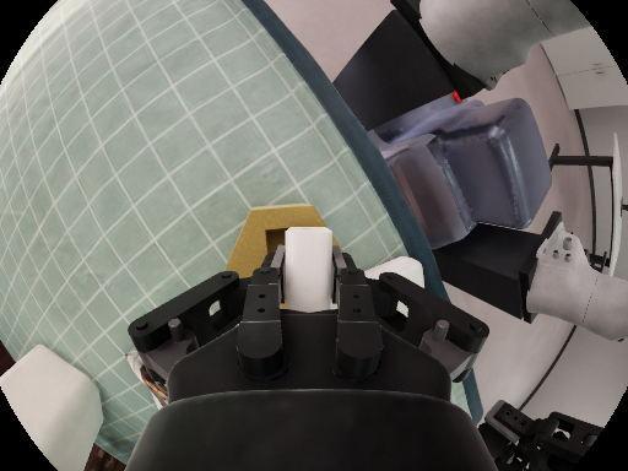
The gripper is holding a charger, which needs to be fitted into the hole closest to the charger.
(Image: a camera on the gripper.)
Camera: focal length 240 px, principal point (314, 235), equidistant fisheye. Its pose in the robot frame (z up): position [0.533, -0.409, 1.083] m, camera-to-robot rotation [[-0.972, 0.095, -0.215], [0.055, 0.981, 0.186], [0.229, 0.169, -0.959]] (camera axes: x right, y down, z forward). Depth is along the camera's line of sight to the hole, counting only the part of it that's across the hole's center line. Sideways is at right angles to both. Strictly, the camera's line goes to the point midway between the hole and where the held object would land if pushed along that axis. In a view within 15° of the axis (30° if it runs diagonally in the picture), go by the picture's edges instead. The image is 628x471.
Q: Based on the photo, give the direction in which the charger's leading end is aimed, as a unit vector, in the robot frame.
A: [-0.20, 0.10, -0.97]
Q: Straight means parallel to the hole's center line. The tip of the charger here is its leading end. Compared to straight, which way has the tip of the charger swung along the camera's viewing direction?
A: Away from the camera
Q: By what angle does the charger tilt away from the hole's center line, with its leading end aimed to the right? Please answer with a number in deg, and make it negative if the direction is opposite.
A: 8
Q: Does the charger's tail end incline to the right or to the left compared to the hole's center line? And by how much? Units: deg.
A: 8° left
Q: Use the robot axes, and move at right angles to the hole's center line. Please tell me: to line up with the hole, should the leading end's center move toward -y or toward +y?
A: +y
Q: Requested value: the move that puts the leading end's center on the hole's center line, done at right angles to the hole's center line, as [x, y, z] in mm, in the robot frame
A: [15.2, 2.3, 0.0]
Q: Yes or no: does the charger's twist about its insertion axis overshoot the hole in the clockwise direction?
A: Yes
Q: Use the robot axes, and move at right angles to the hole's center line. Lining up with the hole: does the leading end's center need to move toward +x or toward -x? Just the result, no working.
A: +x
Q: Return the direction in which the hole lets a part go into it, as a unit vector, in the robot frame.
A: [0.00, 0.00, -1.00]
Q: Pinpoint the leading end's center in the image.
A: (308, 260)
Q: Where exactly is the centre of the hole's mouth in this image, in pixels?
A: (286, 261)
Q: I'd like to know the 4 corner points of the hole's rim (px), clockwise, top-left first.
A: (265, 229), (302, 226), (306, 289), (272, 293)
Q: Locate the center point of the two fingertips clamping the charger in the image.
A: (308, 263)
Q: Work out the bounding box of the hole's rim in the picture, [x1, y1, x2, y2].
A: [265, 226, 306, 293]
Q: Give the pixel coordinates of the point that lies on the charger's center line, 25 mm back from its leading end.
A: (308, 267)
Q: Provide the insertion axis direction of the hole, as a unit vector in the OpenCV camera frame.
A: [-0.23, -0.17, 0.96]
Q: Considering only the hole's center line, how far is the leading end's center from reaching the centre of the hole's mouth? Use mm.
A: Can't tell exactly at this size: about 8 to 28 mm. A closer look would settle it.
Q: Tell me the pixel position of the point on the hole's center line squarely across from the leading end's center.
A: (288, 265)
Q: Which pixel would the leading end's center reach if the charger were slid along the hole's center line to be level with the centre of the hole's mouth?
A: (305, 256)
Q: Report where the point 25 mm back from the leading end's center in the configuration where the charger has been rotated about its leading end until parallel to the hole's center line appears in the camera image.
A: (316, 270)
